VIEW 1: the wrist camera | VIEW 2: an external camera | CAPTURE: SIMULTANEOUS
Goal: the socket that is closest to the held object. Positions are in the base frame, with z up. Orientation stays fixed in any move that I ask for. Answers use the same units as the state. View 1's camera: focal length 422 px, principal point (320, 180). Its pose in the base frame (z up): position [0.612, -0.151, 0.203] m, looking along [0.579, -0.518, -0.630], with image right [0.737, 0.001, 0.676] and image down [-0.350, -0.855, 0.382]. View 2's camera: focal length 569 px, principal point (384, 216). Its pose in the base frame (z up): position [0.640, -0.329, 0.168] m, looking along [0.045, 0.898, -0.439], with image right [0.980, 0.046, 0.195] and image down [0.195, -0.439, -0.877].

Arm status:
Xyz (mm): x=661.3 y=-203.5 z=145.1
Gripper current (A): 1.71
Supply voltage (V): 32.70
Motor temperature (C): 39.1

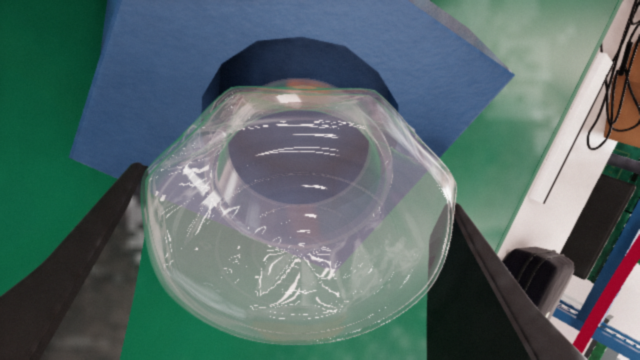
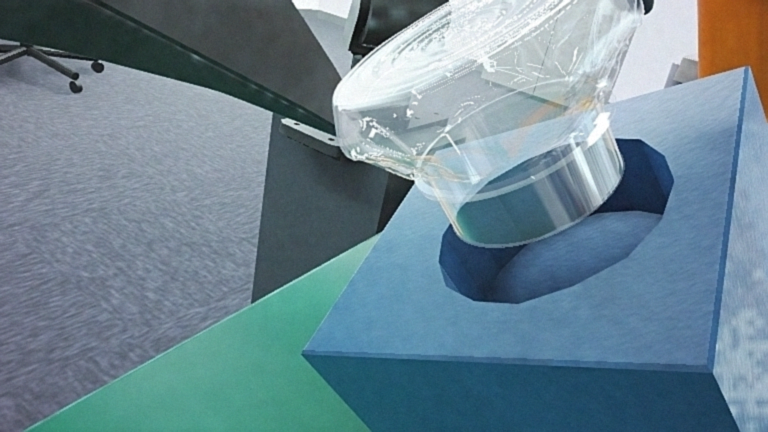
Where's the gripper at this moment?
x=661.3 y=-203.5 z=145.1
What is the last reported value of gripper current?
1.71 A
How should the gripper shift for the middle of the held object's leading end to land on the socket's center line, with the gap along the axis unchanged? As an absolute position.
x=661.1 y=-203.5 z=144.9
